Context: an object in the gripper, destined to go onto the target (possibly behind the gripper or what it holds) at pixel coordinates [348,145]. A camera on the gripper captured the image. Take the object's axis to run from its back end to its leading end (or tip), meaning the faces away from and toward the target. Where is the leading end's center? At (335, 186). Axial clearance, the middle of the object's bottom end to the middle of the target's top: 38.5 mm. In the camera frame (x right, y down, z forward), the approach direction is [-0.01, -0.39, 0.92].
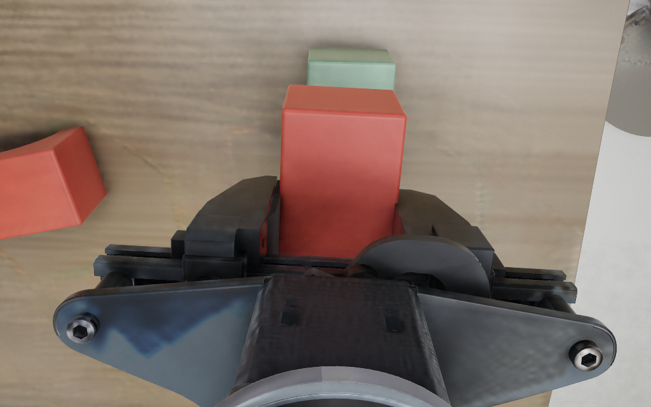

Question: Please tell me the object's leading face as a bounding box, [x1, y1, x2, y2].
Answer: [282, 83, 394, 276]

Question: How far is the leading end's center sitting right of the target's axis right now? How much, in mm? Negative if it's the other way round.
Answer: -5.4

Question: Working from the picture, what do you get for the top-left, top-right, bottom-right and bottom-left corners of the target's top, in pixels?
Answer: (306, 59), (397, 62), (385, 223), (303, 221)

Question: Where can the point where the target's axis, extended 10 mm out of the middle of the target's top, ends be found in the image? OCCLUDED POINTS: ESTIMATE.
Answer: (349, 154)

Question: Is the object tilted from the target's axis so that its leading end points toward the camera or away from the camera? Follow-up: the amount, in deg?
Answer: Away, 1 deg

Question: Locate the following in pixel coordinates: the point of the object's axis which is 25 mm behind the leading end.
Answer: (336, 220)

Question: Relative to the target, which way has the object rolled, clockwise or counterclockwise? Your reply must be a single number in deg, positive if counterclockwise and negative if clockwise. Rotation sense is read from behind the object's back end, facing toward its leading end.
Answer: -1

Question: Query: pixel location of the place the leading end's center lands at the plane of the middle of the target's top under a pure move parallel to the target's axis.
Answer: (333, 146)
